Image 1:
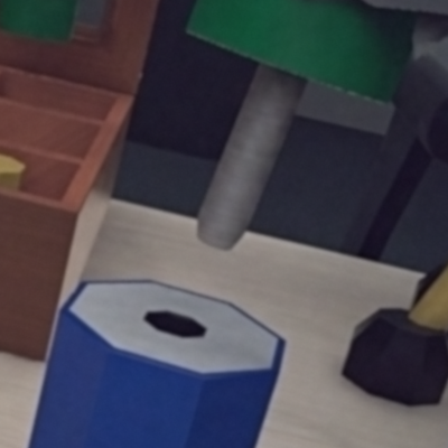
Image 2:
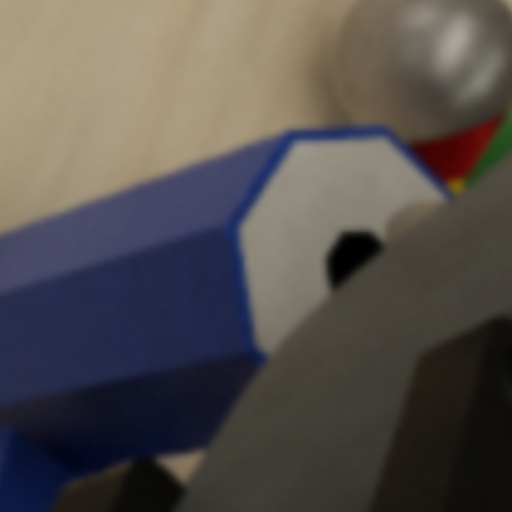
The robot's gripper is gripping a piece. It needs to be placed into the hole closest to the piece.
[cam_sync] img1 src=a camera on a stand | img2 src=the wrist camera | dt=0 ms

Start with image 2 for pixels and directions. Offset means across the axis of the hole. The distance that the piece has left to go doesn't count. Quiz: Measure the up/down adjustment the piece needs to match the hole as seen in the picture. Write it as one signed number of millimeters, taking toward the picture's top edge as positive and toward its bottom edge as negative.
-3 mm
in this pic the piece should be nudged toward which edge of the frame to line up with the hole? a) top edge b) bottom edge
b
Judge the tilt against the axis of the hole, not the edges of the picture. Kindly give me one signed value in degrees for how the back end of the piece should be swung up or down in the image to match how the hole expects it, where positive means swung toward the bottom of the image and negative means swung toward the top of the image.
-9°
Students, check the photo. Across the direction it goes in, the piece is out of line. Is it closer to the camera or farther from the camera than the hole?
Closer
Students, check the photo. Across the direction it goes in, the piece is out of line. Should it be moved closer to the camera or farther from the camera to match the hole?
Farther
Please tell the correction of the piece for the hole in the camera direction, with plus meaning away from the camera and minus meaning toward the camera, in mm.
+6 mm
